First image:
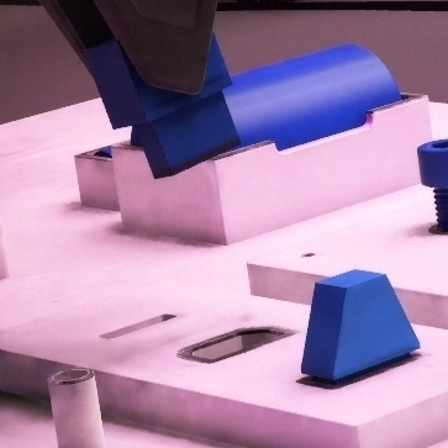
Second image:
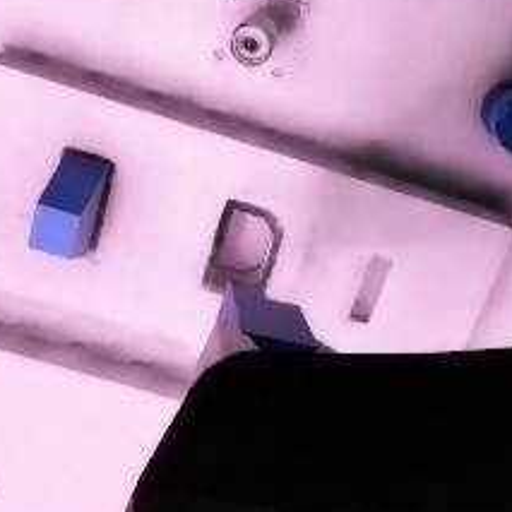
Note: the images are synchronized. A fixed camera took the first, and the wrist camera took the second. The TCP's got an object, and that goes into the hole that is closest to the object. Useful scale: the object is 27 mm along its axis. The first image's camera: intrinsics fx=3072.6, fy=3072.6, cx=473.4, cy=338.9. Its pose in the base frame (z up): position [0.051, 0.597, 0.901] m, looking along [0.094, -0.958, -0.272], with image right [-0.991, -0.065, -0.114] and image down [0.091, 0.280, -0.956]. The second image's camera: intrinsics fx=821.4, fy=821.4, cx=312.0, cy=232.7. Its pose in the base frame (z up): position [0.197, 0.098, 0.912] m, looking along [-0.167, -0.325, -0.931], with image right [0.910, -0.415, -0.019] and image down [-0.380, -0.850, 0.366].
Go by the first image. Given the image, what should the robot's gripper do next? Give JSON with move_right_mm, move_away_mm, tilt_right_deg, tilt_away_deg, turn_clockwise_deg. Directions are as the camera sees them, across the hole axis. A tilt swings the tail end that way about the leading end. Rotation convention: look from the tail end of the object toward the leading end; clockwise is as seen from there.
{"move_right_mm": 2.5, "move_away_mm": -0.9, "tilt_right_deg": 12, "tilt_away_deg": -5, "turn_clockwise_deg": 0}
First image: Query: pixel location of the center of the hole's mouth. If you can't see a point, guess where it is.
[233, 343]
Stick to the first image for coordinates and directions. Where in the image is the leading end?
[193, 162]
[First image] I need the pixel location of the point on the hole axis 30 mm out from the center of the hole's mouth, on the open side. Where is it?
[211, 189]
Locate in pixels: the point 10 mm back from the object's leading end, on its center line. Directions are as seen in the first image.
[175, 112]
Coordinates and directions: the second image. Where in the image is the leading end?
[239, 327]
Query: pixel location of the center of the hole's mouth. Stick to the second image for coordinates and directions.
[244, 253]
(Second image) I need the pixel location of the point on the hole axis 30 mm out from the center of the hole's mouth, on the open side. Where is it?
[228, 316]
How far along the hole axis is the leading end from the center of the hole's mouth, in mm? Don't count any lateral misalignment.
35.4 mm
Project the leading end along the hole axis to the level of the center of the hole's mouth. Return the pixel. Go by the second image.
[256, 250]
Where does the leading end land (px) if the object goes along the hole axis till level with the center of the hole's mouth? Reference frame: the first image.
[219, 343]
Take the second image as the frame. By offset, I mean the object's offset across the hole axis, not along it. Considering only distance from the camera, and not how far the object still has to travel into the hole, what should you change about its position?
Move it farther from the camera
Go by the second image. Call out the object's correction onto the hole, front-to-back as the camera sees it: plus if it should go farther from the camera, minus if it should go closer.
+1.2 mm
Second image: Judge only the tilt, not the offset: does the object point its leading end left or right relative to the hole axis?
Left
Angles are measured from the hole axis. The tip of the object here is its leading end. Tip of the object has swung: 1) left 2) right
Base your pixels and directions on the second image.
1
